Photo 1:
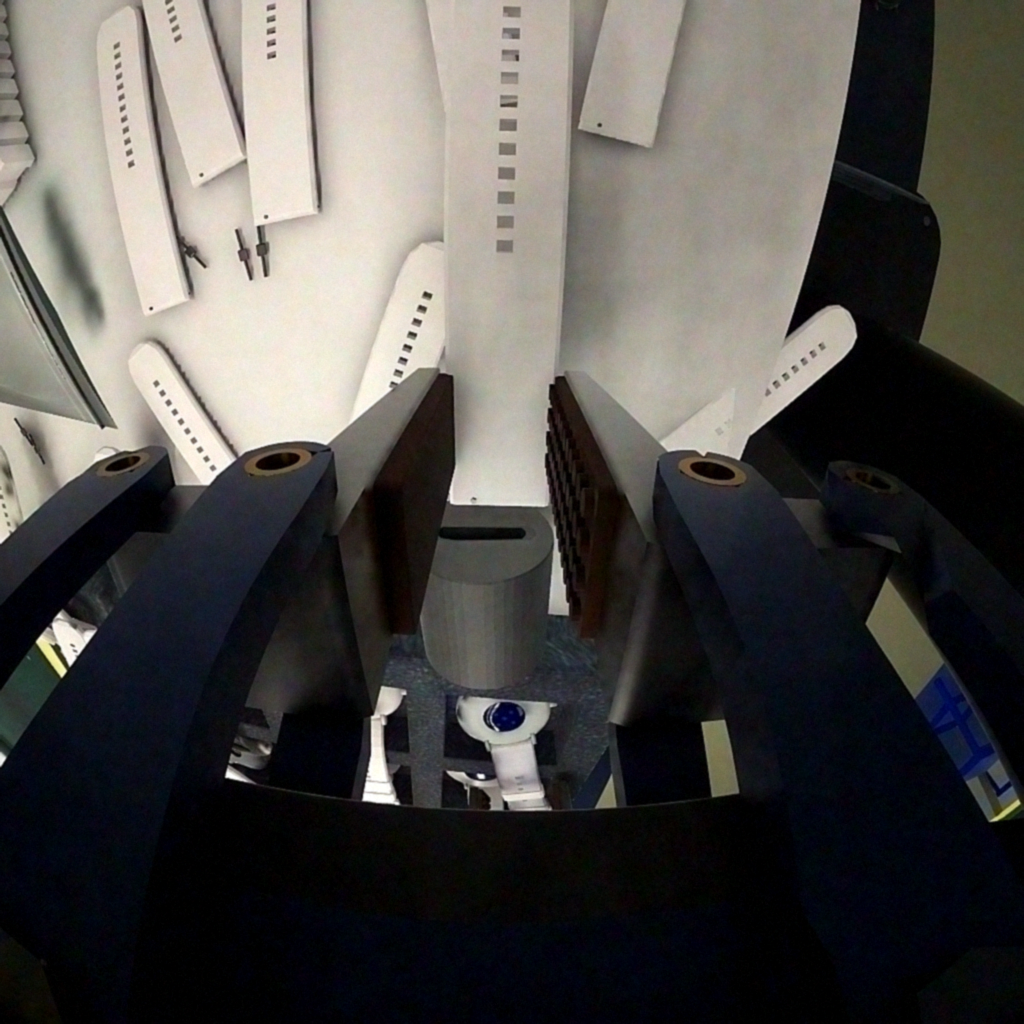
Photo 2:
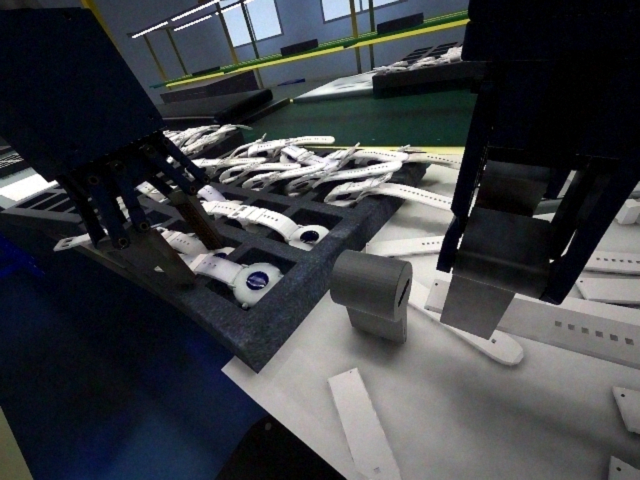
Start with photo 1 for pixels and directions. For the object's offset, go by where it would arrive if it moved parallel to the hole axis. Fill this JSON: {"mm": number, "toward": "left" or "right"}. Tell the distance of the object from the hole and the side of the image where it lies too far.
{"mm": 4.3, "toward": "right"}
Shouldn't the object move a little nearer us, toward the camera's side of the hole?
No
